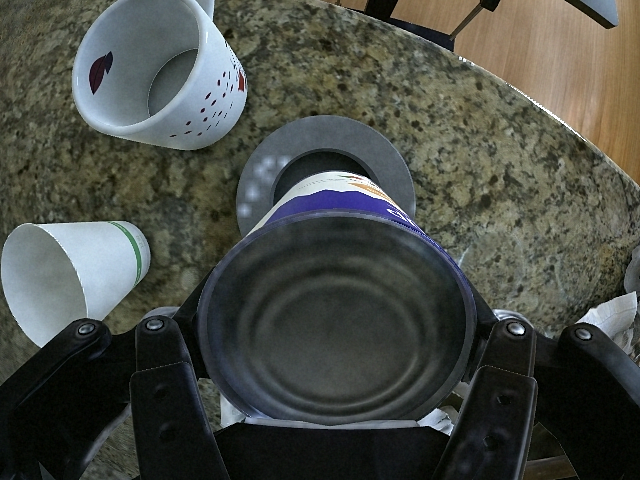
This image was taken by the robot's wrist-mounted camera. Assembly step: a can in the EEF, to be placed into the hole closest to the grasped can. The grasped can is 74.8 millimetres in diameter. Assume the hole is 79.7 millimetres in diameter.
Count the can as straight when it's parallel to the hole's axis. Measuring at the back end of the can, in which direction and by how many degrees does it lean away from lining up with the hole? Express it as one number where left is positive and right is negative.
+4°
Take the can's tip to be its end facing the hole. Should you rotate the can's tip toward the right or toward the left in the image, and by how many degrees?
Toward the left, 4°
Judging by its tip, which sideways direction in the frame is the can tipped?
Right
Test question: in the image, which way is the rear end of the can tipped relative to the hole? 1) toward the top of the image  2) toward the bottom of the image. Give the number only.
2
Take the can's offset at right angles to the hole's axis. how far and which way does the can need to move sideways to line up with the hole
3.5 mm left
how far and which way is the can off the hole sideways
3.5 mm right
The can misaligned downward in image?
Yes
